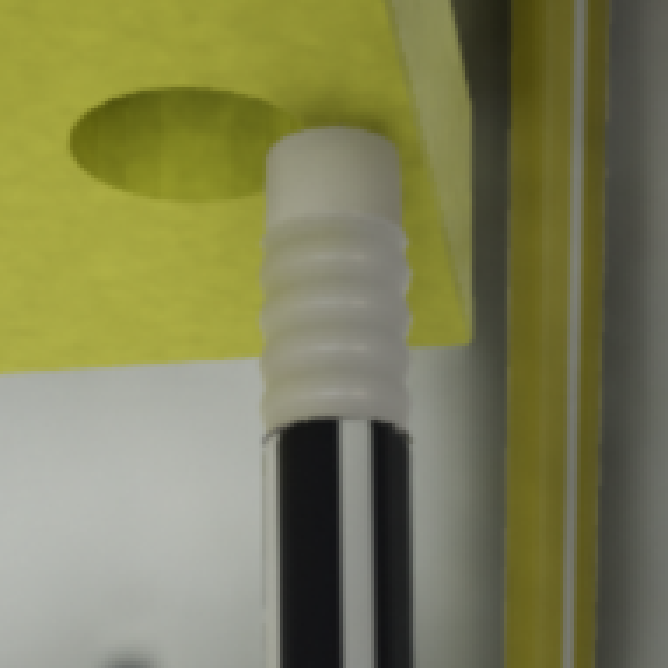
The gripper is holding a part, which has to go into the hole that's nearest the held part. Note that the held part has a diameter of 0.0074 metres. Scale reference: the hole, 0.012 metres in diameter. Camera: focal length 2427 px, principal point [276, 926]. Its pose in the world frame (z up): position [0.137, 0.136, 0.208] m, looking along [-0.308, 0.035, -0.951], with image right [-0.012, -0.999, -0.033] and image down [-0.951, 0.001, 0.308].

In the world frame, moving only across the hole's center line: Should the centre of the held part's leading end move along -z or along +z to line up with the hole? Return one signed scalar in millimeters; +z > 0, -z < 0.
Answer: 0
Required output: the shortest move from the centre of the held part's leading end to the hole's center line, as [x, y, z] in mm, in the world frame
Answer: [-0.2, 7.1, -0.4]
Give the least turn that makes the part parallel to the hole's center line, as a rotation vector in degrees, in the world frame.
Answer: [0, 0, -1]
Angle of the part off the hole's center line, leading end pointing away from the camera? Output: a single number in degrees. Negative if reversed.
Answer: 0
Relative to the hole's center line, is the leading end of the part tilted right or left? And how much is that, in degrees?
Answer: 1° left
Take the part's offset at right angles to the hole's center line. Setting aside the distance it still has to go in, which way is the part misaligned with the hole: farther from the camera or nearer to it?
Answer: Nearer
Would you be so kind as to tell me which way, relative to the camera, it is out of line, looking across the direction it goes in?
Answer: Toward the camera
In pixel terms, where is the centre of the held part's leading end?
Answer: [332, 147]
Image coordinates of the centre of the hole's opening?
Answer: [190, 147]
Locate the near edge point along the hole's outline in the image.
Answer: [186, 86]
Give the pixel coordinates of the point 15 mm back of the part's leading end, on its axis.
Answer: [336, 438]
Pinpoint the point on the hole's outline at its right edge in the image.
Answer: [312, 148]
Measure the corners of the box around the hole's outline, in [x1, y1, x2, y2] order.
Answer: [70, 87, 311, 202]
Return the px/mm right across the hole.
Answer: 20.2
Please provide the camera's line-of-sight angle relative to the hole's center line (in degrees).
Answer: 63
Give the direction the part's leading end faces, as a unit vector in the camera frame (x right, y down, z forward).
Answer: [-0.01, -0.99, 0.15]
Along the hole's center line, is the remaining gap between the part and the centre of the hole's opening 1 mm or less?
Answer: Yes
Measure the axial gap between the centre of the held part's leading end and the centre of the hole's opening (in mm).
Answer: 0
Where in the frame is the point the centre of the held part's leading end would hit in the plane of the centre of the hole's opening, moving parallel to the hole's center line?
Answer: [332, 141]
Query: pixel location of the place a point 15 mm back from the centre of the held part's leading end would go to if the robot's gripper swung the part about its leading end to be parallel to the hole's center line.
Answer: [332, 438]
